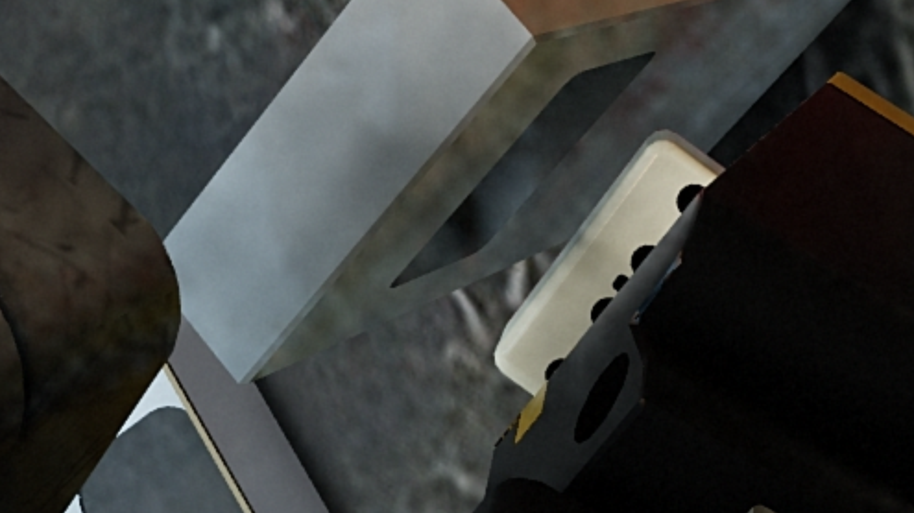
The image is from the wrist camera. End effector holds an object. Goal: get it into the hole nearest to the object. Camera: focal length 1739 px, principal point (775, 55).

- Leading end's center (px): (575, 236)
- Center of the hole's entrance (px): (523, 169)
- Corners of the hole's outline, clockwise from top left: (573, 73), (660, 49), (480, 251), (384, 292)
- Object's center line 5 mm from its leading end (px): (614, 265)
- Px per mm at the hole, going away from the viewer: 2.3
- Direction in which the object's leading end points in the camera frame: [-0.80, -0.60, -0.08]
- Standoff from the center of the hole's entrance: 9.0 mm
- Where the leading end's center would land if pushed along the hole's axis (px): (519, 172)
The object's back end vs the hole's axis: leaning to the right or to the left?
Right
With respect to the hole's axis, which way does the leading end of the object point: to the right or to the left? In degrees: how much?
13° left
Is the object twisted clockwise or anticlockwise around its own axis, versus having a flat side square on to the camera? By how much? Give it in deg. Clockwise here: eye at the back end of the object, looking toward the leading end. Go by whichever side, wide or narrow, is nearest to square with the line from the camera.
9° anticlockwise
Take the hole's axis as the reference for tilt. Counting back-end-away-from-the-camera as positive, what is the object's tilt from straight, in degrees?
14 degrees
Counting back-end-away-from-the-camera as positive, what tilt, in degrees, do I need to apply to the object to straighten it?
-14 degrees
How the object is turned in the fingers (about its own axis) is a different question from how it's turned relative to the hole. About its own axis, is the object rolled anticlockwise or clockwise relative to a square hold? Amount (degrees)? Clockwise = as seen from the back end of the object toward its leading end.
22° clockwise
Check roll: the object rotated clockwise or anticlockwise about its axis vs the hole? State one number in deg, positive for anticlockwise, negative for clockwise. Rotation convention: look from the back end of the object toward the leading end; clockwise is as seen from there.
-22
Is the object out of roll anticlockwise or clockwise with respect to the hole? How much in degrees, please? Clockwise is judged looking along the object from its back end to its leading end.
22° clockwise
